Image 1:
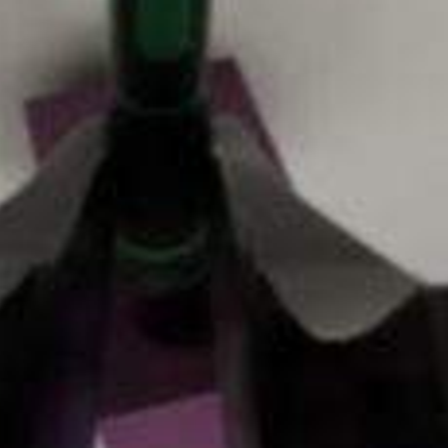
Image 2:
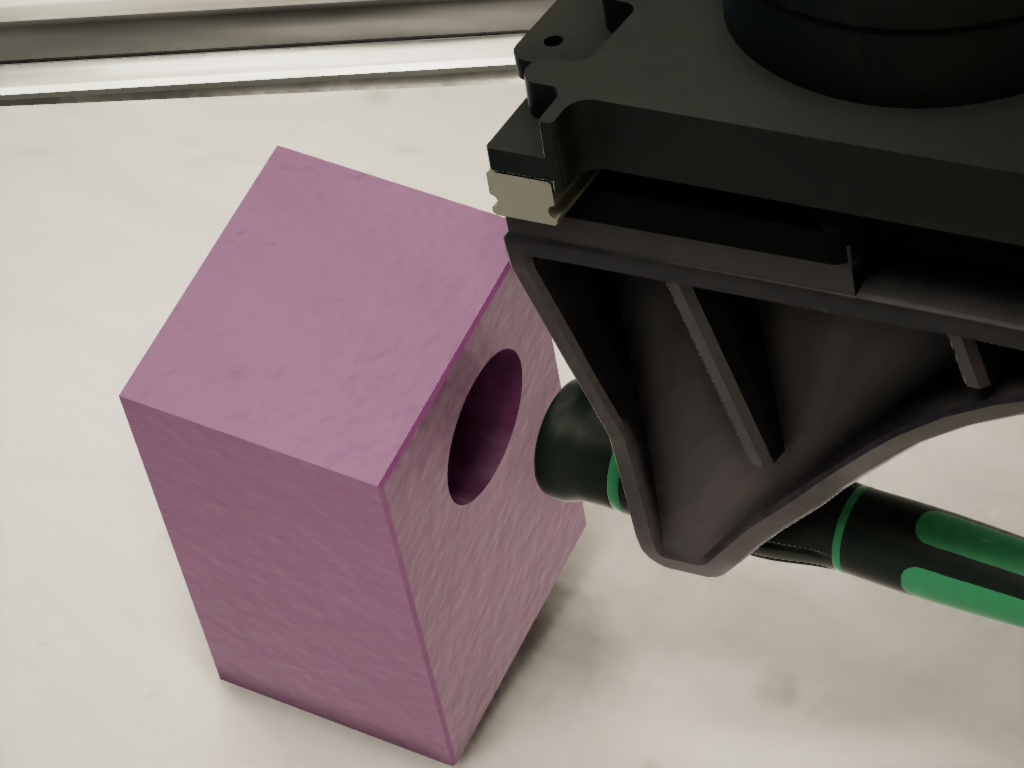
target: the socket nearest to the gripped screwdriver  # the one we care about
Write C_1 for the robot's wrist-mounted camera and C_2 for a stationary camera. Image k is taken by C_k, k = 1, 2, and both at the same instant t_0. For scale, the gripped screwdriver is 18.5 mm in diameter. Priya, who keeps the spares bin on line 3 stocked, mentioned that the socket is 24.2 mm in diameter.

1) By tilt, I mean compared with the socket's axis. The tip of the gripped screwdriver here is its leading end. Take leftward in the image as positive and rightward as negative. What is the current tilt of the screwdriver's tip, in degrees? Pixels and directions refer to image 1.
3°
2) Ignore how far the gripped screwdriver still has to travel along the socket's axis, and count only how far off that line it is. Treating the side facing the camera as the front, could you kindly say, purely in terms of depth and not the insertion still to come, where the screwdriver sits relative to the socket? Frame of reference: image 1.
Behind it
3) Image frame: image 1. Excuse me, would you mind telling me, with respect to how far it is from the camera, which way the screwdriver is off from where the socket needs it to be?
Too far from the camera
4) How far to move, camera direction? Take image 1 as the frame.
2.2 mm toward the camera.
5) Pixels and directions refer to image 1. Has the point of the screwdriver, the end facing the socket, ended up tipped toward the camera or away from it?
Away from it
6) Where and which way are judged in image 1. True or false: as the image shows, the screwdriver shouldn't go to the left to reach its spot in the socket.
True
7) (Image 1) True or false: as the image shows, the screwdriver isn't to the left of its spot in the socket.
False
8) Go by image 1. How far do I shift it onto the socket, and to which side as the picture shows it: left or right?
5.2 mm to the right
